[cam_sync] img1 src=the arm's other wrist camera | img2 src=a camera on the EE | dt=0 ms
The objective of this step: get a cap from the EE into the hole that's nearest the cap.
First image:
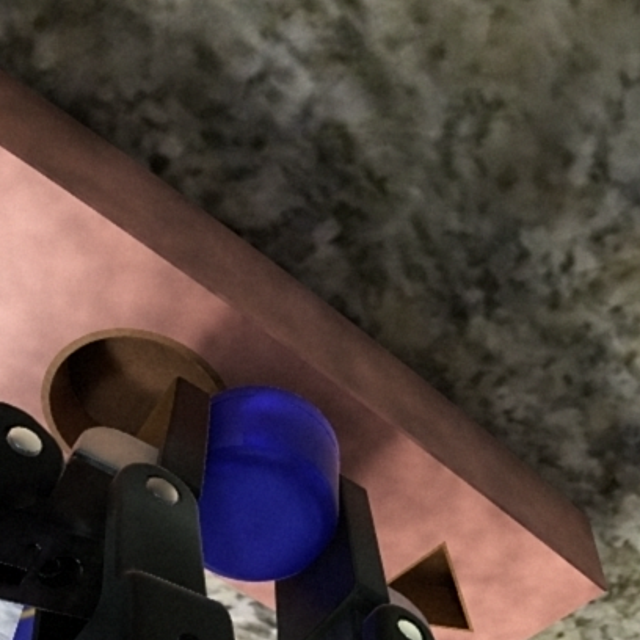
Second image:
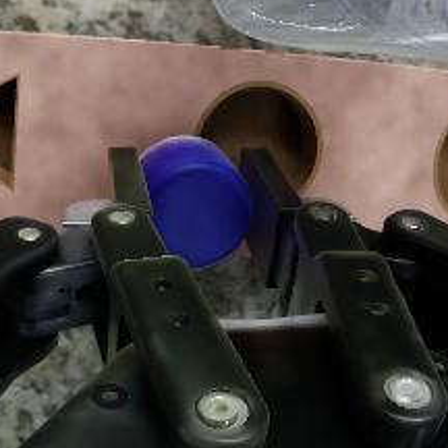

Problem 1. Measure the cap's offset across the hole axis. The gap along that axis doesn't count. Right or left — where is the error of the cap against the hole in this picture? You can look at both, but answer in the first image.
Right
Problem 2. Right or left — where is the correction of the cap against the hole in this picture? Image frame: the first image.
Left
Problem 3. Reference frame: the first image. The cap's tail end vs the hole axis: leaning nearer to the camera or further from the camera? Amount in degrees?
nearer, 8 degrees
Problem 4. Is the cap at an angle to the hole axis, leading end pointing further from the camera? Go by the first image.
yes
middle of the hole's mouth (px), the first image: [136, 415]
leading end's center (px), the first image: [258, 456]
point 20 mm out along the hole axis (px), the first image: [111, 482]
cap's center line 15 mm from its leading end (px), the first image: [252, 501]
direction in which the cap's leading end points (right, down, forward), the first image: [0.05, -0.56, 0.83]
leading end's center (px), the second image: [181, 188]
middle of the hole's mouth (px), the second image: [259, 149]
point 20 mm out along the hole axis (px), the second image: [279, 163]
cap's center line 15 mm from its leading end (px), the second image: [192, 209]
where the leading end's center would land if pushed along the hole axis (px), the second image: [178, 184]
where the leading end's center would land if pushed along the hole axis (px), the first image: [261, 441]
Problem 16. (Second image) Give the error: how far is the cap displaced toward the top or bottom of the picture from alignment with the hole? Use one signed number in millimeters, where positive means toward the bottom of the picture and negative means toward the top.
+10 mm
